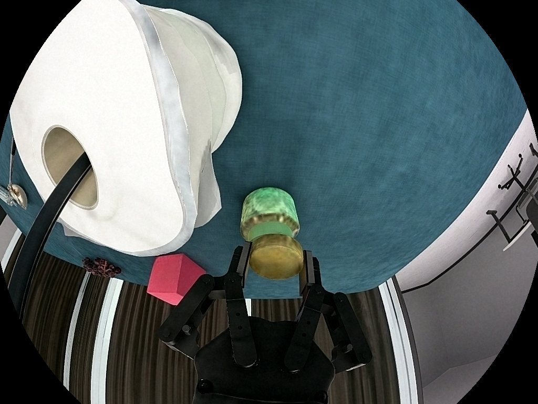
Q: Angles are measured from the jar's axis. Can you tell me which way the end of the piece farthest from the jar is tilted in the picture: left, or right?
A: Left
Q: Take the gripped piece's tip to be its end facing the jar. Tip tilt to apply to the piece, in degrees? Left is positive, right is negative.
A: +7°
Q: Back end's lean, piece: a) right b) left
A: b
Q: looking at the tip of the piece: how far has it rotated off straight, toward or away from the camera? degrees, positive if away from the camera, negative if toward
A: +13°
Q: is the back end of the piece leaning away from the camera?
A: no
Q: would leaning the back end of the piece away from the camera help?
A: yes
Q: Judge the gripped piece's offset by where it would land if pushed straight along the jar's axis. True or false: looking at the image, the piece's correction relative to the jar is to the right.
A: False
